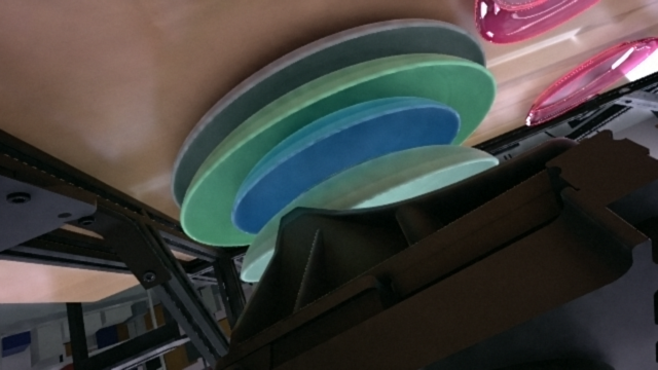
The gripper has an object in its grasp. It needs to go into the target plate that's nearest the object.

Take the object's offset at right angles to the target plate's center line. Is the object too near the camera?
Yes
